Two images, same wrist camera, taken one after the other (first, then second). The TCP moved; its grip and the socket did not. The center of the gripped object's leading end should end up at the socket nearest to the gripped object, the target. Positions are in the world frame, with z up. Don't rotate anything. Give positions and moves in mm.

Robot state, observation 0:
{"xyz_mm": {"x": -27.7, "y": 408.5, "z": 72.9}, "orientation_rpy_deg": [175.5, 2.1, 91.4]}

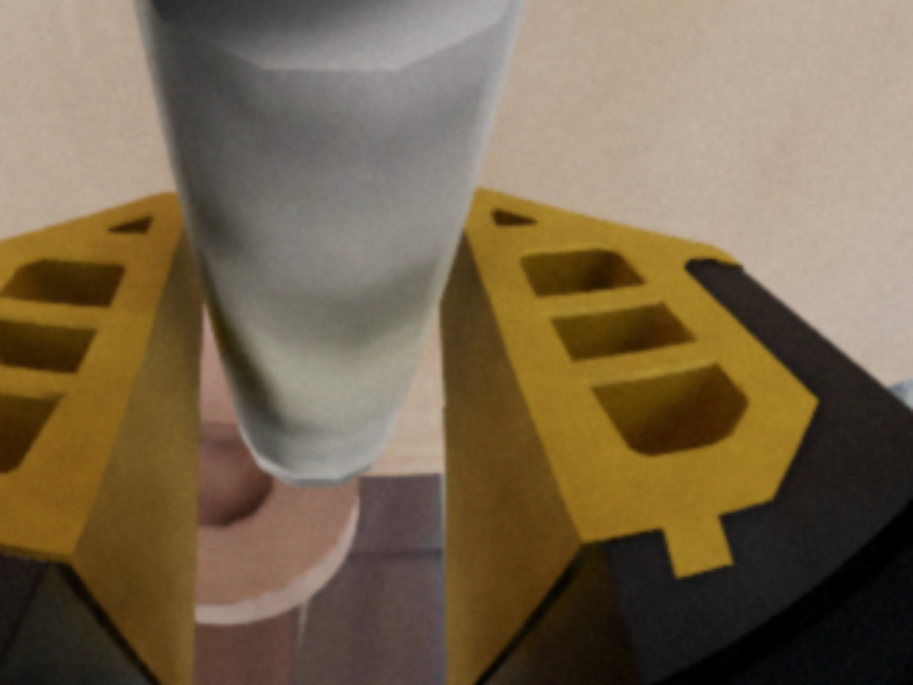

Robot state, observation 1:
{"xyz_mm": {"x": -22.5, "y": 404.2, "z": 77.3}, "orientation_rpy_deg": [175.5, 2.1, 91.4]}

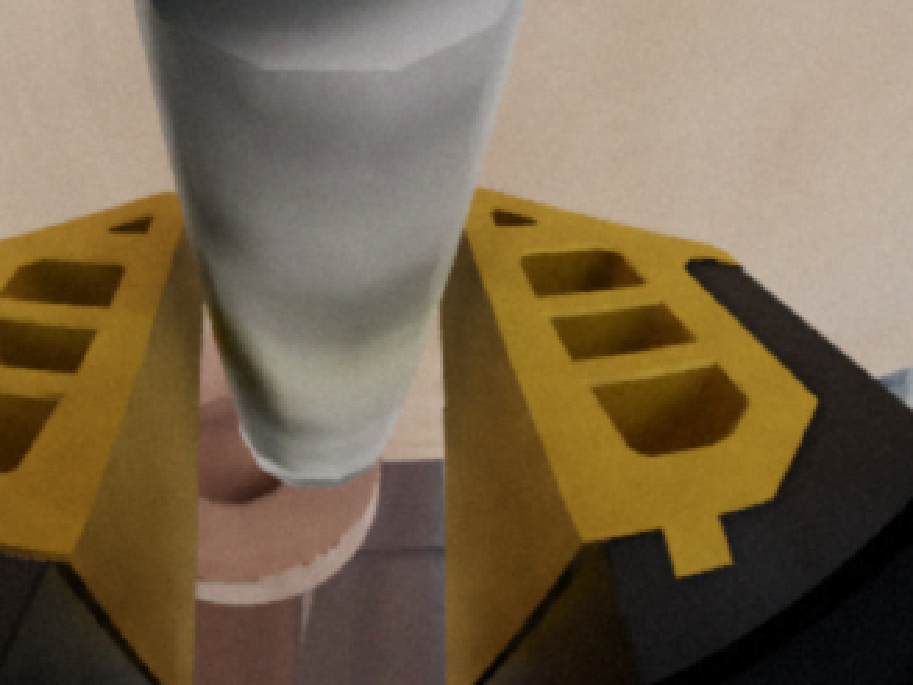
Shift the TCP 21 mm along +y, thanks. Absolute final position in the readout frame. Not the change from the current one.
{"x": -22.5, "y": 425.2, "z": 77.3}
